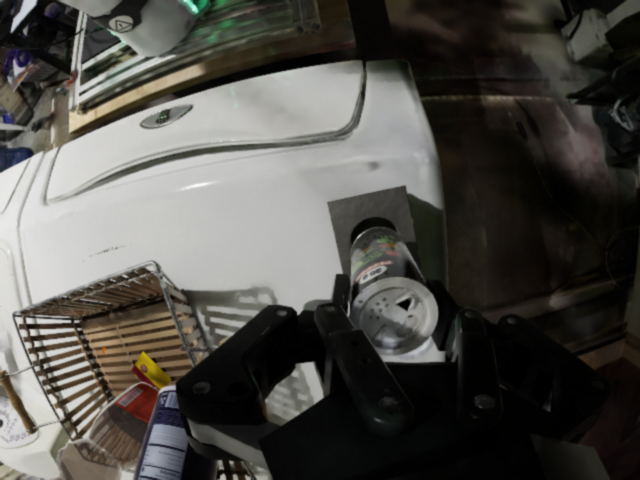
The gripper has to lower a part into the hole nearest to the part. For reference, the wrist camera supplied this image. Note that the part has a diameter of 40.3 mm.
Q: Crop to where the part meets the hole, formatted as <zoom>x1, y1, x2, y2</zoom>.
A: <zoom>300, 190, 470, 360</zoom>
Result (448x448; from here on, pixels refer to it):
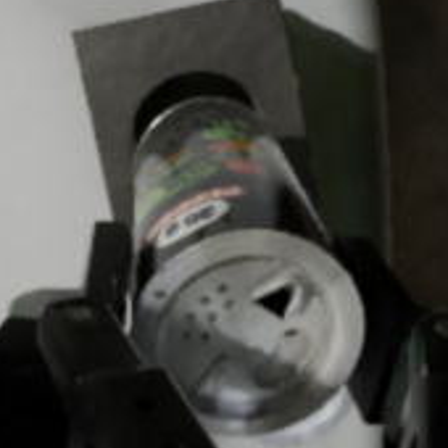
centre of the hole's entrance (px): (200, 142)
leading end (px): (208, 169)
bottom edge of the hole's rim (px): (198, 211)
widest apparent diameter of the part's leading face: 149 px
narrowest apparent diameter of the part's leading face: 141 px
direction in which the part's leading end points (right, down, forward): [0.10, -0.27, 0.96]
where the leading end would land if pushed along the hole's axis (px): (203, 152)
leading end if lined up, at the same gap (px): (204, 157)

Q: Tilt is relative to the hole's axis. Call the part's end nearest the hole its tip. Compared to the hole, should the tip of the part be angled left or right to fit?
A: Right.

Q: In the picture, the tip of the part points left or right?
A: left

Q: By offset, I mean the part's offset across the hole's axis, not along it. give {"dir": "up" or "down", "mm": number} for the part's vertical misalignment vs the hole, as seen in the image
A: {"dir": "down", "mm": 3.2}

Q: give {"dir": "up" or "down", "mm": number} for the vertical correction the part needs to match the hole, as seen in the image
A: {"dir": "up", "mm": 3.2}

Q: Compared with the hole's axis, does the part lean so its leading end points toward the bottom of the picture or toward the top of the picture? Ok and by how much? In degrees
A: 9 degrees up

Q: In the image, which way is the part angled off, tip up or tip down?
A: Tip up
